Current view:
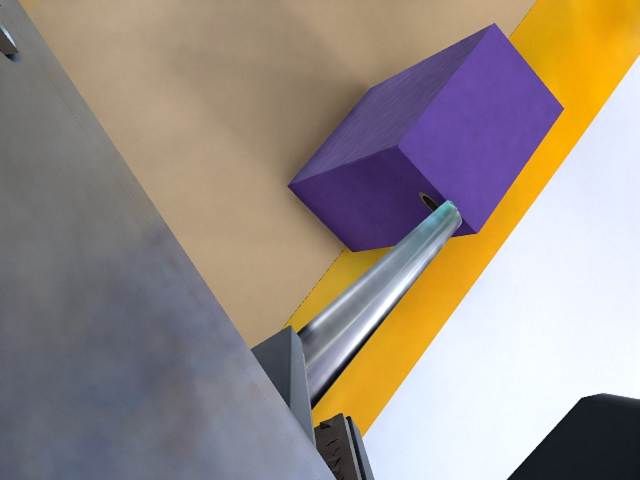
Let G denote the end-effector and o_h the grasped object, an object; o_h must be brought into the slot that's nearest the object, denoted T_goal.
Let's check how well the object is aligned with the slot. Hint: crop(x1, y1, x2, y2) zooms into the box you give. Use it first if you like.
crop(350, 120, 560, 330)
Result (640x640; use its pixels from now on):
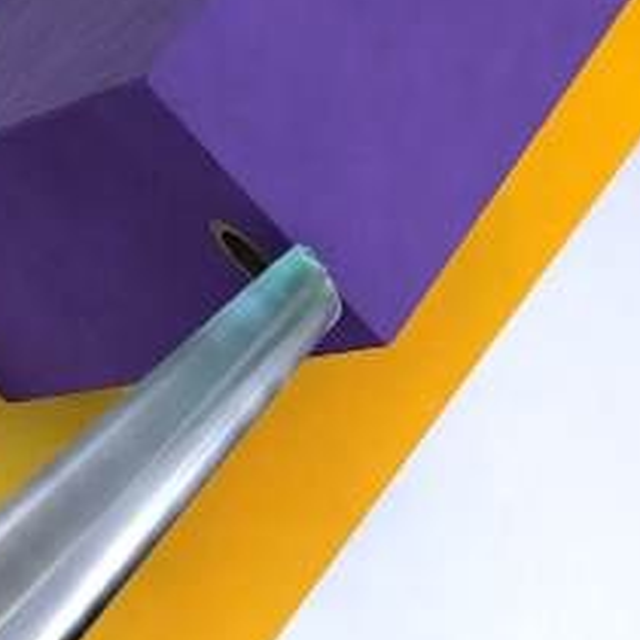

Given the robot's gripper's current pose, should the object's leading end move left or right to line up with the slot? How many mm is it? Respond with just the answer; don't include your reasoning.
Left, 4.2 mm

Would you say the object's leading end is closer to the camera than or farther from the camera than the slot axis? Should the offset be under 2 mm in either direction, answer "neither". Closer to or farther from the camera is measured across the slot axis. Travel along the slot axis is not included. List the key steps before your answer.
Leading end at (322, 275), slot at (265, 276)
Gap along the axis ≈ 1.1 mm
Pushed straight in, it lands at (329, 266)
Its miss has a component of 44.8 px closer to the camera
Scale that way ≈ 5.32 px/mm
Offset = 44.8 / 5.32 = 8.4 mm
Answer: Closer

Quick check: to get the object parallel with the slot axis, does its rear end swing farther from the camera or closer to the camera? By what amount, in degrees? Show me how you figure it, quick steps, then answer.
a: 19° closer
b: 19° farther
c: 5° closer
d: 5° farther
If it were straight, the object would be seen about 61° from end-on
It's seen about 42° from end-on
Its rear end leans 61 - 42 = 19° closer to the camera, so its leading end points farther from the camera
Answer: b

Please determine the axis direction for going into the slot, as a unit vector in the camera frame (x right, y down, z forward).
[0.58, -0.73, 0.37]

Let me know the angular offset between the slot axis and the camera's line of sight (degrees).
61°

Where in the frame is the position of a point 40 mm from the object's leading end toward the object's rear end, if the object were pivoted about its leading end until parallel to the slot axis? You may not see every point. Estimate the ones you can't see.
(78, 614)
